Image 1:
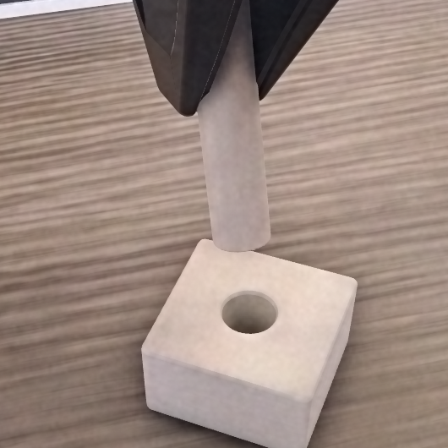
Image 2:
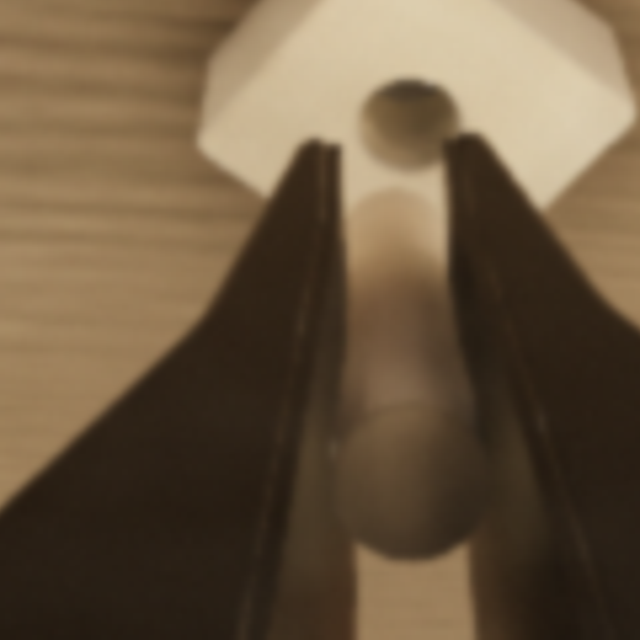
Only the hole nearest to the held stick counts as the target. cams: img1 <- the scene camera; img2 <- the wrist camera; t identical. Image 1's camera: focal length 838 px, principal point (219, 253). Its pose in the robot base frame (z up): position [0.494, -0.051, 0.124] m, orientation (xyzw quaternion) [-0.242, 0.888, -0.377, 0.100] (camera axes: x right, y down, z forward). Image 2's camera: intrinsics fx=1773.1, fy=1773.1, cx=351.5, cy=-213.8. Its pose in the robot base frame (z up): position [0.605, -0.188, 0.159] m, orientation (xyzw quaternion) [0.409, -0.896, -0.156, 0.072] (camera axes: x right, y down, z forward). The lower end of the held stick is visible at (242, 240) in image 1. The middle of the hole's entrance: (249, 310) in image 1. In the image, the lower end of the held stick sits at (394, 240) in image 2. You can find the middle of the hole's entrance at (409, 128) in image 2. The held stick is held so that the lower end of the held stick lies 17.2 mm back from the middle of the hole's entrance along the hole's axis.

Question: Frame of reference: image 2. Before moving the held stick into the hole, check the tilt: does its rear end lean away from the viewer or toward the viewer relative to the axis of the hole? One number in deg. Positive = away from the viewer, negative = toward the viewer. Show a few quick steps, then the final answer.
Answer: Leading end at (394, 240)
30 mm back along its center line: (403, 366)
If it were straight, that would be at (405, 503)
The difference has a component of 120.3 px toward the viewer
At about 12.43 px/mm, that's 120.3 / 12.43 = 9.7 mm
Its rear end leans asin(9.7 / 30) = 19° that way, so its leading end points away from the viewer
Answer: -19
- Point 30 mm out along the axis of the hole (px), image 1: (255, 171)
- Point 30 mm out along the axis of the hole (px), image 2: (422, 335)
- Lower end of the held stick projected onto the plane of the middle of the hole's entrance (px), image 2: (389, 131)
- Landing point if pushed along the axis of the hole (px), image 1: (239, 314)
